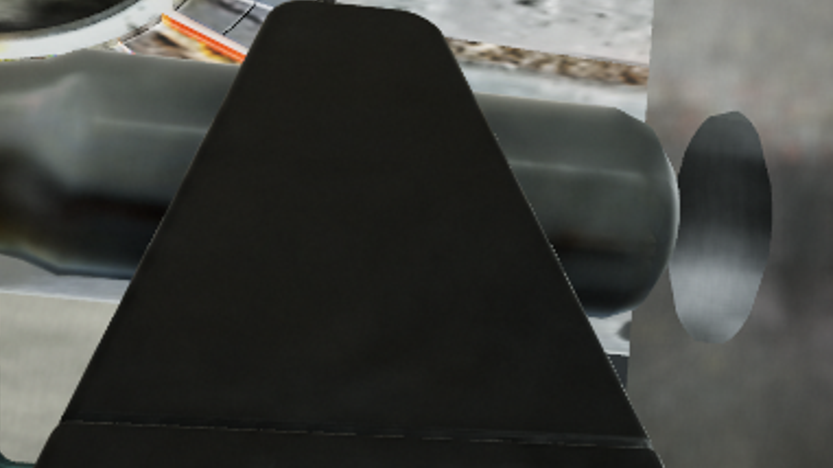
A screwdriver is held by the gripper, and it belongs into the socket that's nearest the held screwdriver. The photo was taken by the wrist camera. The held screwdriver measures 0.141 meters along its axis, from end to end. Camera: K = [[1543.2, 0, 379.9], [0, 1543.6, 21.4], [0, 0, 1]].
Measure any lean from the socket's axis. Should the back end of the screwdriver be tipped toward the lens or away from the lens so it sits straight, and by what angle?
Toward the lens, 2°
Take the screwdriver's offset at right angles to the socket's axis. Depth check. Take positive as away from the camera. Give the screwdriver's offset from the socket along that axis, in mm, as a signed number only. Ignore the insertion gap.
+4
